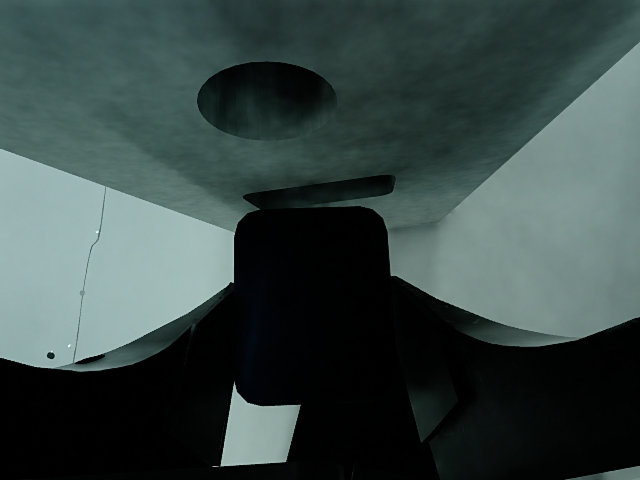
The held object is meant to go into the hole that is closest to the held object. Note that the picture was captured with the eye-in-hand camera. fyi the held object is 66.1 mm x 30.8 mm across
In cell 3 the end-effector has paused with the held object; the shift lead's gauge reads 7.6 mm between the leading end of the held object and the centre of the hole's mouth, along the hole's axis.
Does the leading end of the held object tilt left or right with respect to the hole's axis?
right
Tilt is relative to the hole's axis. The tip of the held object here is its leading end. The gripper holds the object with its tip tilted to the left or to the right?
The tip is tilted to the right.
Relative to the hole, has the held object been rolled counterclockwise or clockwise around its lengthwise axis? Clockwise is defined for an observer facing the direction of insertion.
clockwise
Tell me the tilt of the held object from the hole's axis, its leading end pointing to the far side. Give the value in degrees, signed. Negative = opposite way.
+0.8
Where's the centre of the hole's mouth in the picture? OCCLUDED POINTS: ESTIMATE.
[320, 194]
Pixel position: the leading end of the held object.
[310, 212]
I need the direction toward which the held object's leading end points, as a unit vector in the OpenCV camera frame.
[-0.04, -0.99, 0.16]
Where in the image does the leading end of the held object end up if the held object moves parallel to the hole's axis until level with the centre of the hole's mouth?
[309, 197]
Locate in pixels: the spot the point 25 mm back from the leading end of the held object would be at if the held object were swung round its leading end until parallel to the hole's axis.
[315, 266]
